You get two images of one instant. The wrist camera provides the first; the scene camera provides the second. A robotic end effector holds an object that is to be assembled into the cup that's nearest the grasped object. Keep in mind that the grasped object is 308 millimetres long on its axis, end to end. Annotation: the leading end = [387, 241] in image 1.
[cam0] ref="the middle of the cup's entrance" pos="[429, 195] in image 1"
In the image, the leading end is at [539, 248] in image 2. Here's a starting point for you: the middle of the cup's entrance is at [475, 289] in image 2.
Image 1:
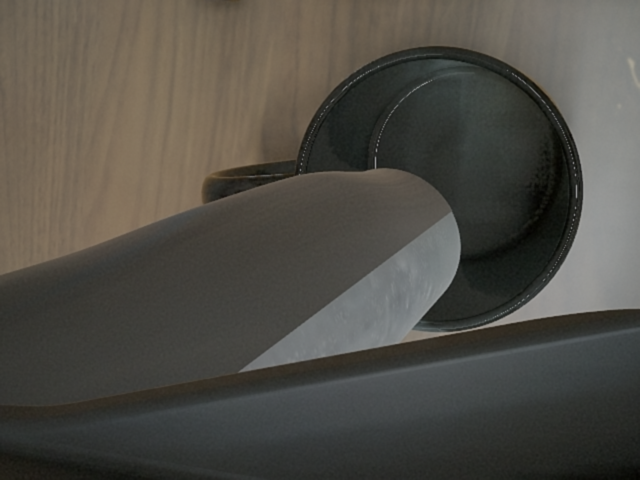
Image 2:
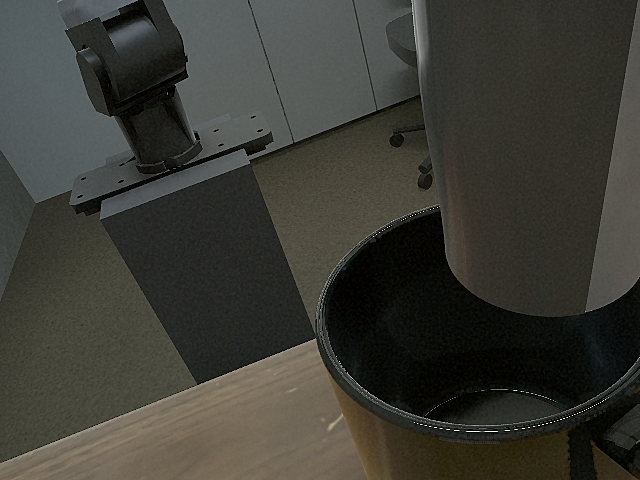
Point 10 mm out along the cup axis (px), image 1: [424, 200]
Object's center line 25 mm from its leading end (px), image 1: [359, 261]
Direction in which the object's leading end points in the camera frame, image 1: [0.40, -0.21, 0.89]
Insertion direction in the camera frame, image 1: [0.29, -0.20, 0.94]
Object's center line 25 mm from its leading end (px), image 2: [545, 166]
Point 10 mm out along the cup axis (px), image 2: [472, 261]
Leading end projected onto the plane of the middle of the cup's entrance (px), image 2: [541, 287]
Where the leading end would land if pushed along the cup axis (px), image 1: [396, 233]
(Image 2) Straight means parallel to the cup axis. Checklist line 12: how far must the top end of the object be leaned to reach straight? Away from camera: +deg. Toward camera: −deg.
5°
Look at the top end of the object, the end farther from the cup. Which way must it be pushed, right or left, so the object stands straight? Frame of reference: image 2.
Left
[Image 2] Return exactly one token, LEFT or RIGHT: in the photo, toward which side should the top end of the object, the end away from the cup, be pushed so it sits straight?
LEFT
